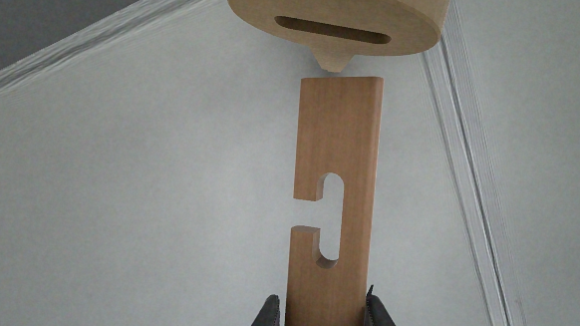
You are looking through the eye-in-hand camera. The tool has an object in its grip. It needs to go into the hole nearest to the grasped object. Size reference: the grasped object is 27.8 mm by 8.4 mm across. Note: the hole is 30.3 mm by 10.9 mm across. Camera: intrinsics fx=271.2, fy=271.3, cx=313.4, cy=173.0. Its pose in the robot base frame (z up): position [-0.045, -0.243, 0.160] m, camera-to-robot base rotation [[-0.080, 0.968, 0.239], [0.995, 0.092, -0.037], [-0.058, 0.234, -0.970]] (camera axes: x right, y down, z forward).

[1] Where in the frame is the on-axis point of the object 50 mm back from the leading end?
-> [330, 228]
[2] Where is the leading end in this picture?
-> [341, 80]
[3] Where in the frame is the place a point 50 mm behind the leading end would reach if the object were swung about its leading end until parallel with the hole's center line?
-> [315, 218]
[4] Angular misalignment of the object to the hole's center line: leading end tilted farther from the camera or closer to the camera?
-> farther
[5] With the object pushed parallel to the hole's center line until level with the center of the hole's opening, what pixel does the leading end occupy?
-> [347, 48]
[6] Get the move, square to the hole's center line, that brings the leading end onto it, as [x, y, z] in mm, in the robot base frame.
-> [-0.5, -5.0, 17.9]
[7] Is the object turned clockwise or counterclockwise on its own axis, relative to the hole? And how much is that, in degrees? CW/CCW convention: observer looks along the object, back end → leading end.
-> counterclockwise, 16 degrees
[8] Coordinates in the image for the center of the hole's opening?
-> [332, 31]
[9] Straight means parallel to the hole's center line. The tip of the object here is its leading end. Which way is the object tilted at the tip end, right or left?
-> Left
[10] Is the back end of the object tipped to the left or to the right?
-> right
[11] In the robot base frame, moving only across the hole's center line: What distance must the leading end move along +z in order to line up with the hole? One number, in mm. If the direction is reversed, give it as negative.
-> +18
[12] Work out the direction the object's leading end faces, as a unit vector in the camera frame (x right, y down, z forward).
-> [0.07, -1.00, -0.06]
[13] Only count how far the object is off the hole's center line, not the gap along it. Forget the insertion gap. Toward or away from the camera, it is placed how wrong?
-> Too far away from the camera
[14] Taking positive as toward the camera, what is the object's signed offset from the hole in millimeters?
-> -18 mm
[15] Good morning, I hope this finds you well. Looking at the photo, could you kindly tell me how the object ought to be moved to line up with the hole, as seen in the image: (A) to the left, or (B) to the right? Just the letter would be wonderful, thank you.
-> A
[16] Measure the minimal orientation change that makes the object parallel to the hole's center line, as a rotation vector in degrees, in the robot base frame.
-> [1, 10, -6]
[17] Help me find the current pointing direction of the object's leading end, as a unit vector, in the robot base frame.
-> [-0.98, -0.02, -0.18]
